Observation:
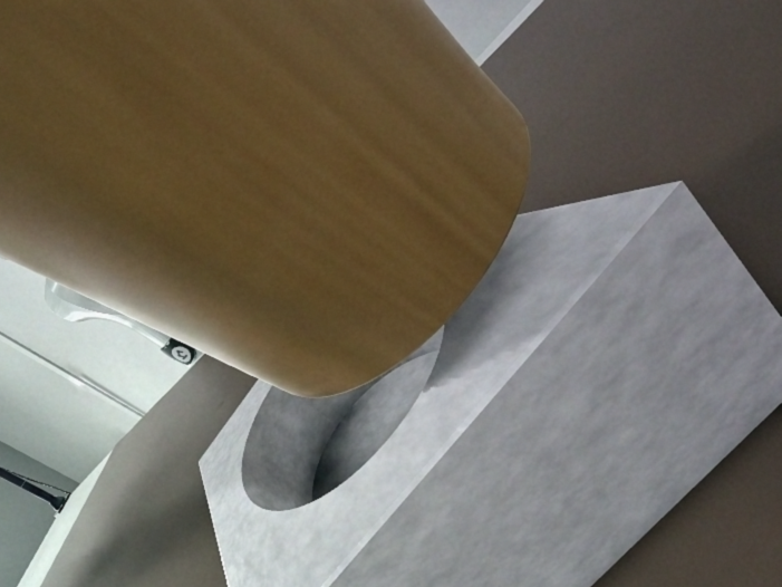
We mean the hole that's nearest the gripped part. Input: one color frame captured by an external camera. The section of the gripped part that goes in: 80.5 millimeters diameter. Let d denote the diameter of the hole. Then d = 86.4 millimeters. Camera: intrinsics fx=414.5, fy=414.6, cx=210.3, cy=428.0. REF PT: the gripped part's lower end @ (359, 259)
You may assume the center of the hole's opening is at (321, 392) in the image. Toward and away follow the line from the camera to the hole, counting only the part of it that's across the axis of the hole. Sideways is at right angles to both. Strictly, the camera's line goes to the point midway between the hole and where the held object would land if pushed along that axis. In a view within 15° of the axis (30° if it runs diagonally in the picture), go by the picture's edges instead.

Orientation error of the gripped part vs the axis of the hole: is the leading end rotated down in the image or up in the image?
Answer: up

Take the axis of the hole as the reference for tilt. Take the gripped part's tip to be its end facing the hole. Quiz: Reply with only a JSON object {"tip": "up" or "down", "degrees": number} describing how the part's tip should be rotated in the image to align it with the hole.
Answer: {"tip": "down", "degrees": 6}

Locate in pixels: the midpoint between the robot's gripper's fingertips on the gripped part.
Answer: (8, 6)

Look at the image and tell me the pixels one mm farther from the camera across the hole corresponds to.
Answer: 1.4

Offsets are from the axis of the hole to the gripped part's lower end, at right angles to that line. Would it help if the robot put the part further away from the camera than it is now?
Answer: Yes

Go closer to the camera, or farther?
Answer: Farther.

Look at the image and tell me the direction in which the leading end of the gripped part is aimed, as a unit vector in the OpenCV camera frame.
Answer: [0.85, 0.33, 0.42]

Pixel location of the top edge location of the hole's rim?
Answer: (422, 279)

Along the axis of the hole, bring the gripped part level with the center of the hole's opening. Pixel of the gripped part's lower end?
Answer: (414, 308)

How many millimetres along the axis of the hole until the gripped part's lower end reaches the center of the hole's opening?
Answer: 22 mm

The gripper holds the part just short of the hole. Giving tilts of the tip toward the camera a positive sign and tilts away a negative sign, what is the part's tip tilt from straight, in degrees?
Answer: -12°
